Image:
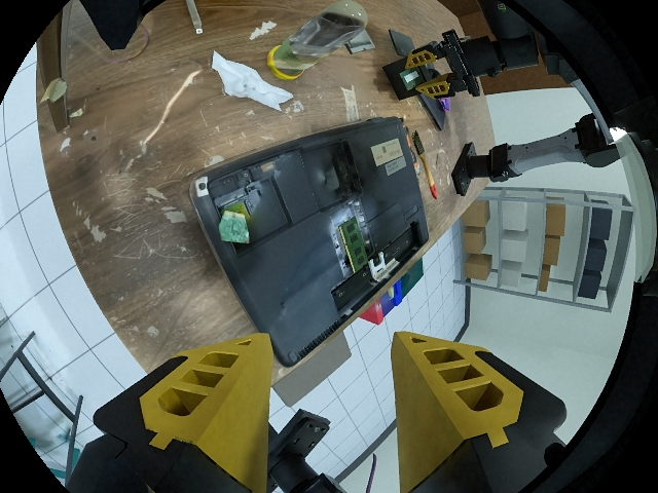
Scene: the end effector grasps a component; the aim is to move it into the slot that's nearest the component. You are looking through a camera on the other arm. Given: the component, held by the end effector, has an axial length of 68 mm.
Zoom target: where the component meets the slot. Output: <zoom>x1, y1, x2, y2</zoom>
<zoom>380, 30, 490, 140</zoom>
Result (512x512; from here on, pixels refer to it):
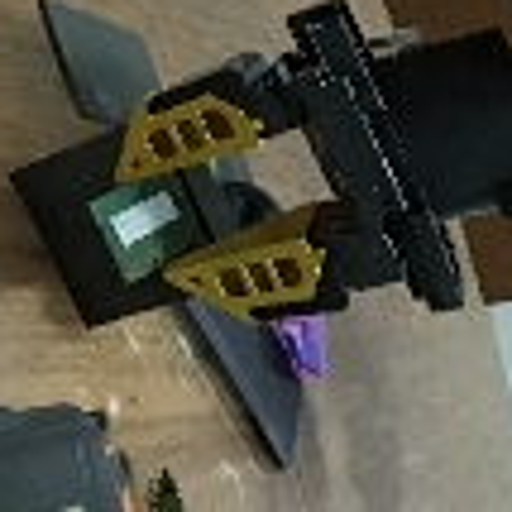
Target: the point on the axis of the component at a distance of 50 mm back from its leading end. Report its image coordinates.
(129, 232)
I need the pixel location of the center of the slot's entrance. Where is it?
(181, 203)
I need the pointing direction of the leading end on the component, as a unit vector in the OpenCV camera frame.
[0.62, -0.69, 0.37]
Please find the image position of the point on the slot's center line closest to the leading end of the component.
(179, 204)
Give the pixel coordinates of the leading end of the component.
(184, 203)
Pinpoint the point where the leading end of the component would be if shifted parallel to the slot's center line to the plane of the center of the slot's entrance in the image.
(185, 203)
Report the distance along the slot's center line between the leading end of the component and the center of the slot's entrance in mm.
Unclear from this far: roughly 0 to 12 mm. A closer look would help.
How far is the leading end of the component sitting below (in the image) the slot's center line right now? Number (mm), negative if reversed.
-1
